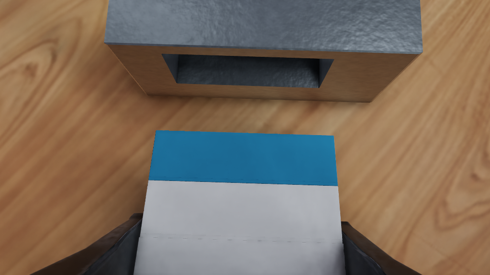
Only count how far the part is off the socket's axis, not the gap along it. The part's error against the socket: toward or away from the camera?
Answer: Toward

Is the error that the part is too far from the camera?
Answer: No

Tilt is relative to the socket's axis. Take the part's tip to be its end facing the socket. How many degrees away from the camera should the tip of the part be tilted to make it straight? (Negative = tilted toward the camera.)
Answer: -15.8°

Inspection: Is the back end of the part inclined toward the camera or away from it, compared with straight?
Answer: The back end is inclined 15.8° toward the camera.
